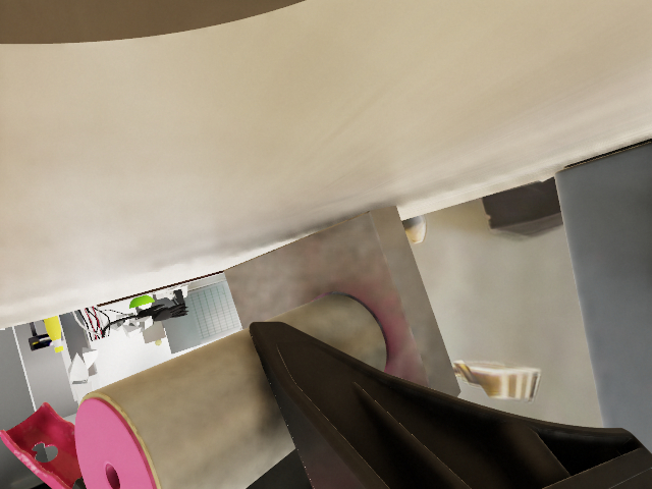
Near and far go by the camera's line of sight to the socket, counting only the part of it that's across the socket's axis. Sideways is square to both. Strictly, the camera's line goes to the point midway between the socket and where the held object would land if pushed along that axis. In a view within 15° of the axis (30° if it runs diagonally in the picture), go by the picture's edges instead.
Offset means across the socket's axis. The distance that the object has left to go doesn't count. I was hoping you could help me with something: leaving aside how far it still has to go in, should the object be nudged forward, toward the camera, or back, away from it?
back
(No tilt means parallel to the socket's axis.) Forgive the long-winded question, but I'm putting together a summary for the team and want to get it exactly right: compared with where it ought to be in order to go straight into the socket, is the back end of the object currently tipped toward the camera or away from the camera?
Away
